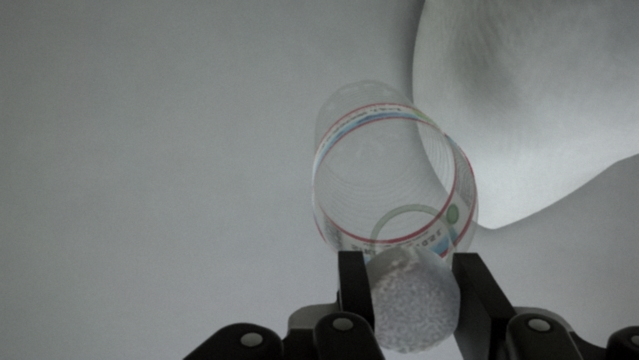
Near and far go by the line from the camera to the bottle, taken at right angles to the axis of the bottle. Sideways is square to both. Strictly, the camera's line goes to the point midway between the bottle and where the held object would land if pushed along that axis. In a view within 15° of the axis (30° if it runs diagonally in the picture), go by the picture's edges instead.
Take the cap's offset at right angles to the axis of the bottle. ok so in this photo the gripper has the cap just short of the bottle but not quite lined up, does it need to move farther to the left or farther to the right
farther to the right
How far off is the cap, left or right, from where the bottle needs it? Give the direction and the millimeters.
6.8 mm left
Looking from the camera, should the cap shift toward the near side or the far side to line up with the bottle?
Near side
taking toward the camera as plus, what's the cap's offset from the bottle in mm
-2.5 mm
